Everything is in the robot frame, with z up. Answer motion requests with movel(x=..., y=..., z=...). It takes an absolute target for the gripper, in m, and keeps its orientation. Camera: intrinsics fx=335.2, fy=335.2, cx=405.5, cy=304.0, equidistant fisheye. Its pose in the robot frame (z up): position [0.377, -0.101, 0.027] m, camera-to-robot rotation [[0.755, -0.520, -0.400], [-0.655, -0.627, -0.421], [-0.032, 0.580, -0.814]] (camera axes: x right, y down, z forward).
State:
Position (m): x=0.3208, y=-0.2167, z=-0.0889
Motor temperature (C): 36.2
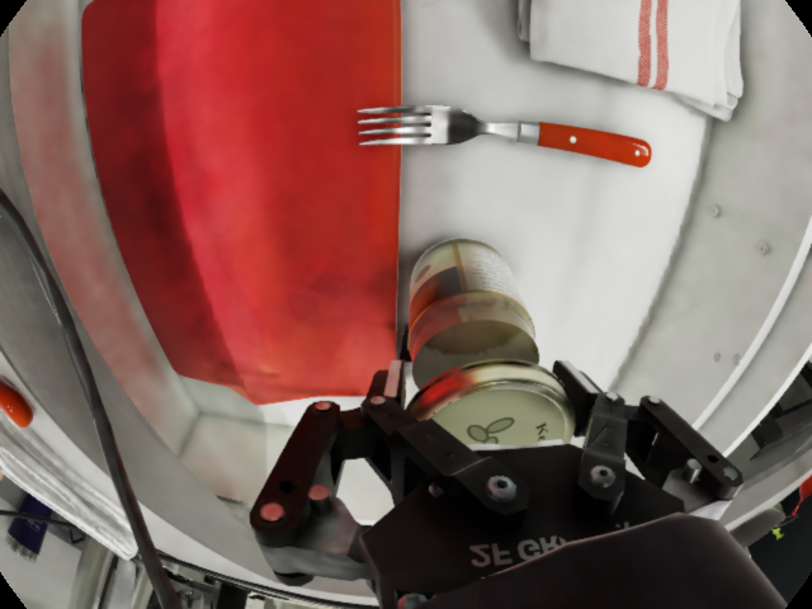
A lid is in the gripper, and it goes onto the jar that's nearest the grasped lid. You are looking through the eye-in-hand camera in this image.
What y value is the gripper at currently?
-0.2167
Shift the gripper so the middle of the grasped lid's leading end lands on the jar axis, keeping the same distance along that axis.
movel(x=0.3183, y=-0.2201, z=-0.0889)
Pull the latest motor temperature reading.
36.2 C
